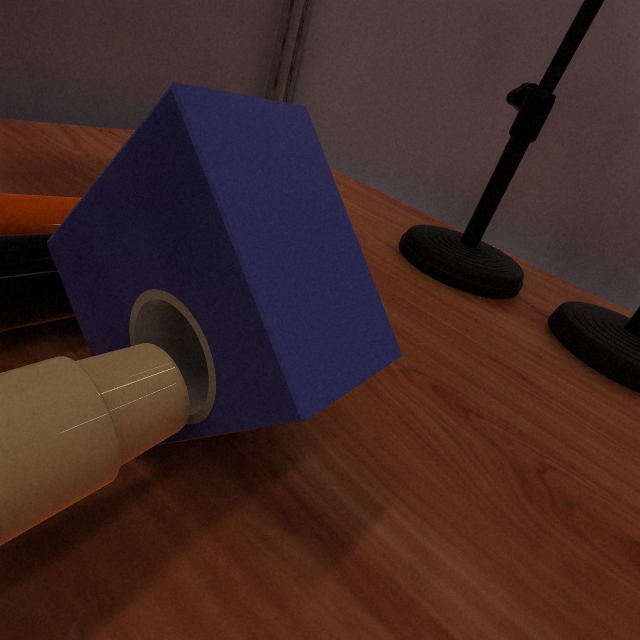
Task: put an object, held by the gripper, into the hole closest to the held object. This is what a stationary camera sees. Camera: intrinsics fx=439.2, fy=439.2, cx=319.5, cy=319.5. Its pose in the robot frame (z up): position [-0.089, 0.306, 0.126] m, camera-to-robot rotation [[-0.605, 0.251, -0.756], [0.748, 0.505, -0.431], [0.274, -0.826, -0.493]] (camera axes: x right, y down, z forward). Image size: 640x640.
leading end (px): (161, 386)
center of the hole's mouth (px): (169, 358)
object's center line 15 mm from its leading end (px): (107, 409)
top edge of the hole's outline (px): (146, 302)
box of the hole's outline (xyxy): [134, 299, 208, 414]
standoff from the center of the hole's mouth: 3 mm
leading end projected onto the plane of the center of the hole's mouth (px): (171, 382)
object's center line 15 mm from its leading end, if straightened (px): (107, 409)
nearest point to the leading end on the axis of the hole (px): (159, 362)

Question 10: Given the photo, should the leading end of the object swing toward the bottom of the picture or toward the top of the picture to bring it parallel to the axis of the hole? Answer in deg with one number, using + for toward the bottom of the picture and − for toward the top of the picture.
0

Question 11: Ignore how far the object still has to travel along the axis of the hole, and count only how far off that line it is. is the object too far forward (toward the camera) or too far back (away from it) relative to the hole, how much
too far back, 4 mm

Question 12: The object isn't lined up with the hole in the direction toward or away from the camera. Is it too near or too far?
Too far

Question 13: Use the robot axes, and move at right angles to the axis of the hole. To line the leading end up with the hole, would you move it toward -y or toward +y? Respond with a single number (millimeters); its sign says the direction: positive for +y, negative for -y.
-2

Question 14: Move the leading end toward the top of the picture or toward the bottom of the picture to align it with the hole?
up

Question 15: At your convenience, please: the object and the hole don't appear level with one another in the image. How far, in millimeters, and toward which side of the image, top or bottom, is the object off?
Toward the bottom, 6 mm

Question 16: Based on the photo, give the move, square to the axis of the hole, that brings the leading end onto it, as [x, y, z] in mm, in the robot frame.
[0.0, -2.1, 7.0]

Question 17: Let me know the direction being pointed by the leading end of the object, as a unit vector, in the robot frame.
[-1.00, 0.00, 0.00]

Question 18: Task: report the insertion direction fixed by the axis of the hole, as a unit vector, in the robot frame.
[-1.00, 0.00, 0.00]
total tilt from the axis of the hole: 0 deg
